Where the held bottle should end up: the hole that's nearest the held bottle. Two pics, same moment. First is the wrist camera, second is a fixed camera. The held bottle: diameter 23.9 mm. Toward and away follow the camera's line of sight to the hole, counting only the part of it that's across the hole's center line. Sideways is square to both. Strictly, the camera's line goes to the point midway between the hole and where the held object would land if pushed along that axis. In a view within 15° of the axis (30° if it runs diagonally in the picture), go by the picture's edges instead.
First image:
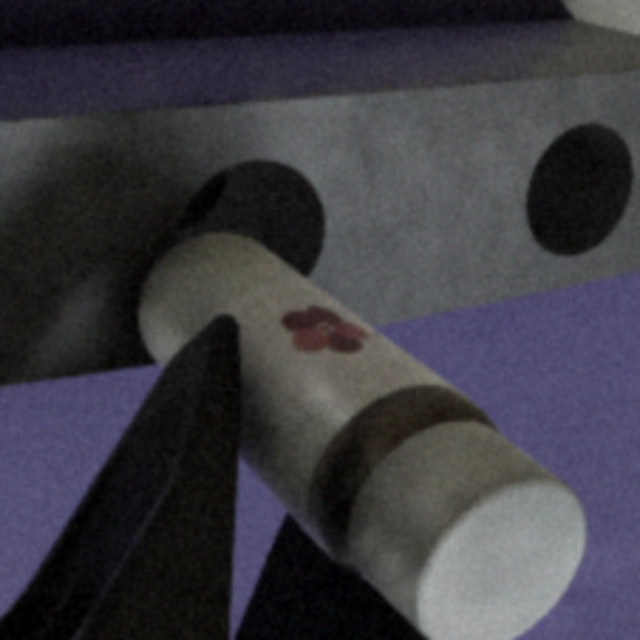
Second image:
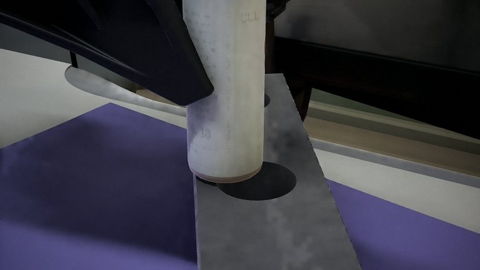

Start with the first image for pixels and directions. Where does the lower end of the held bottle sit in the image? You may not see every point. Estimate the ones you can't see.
(207, 301)
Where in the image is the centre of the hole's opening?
(252, 238)
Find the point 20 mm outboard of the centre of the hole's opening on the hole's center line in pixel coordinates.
(311, 284)
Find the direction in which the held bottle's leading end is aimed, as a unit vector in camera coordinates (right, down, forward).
[-0.49, -0.17, 0.86]
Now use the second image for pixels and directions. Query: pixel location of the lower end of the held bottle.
(225, 167)
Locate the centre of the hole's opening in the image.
(256, 179)
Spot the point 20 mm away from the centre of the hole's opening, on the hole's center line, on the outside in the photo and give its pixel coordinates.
(256, 121)
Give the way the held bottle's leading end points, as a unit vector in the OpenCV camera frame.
[0.00, 0.90, 0.43]
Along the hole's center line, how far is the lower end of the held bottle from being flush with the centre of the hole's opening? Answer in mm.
1 mm
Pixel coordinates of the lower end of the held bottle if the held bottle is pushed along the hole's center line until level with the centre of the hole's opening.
(225, 169)
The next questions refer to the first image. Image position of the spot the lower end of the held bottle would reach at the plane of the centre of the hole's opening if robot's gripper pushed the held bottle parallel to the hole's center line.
(205, 299)
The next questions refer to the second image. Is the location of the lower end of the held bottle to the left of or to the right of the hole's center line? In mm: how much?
10 mm left
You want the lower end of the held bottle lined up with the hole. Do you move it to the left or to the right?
right
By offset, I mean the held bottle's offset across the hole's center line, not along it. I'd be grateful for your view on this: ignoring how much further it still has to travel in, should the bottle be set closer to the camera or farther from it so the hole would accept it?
closer
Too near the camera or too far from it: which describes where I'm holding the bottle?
Too far from it.
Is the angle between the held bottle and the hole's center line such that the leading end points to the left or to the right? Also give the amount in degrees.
0.4 degrees left
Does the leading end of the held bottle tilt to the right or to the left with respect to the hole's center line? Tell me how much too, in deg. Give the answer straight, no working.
0.4 degrees left
